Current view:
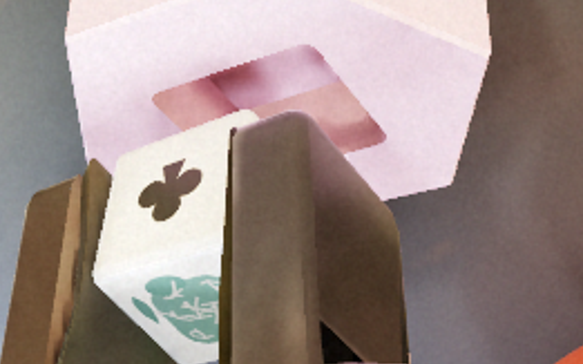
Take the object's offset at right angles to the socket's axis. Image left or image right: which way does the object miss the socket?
Image left
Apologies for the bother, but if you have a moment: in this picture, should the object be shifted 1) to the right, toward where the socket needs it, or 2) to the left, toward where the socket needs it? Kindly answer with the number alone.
1
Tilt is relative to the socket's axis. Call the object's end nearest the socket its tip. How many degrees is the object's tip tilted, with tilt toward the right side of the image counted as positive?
4°
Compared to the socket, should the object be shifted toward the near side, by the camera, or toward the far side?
Toward the near side, 1.7 mm.
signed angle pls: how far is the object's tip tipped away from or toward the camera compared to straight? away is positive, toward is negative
+9°
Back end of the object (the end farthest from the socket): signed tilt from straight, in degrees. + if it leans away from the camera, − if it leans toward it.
-9°
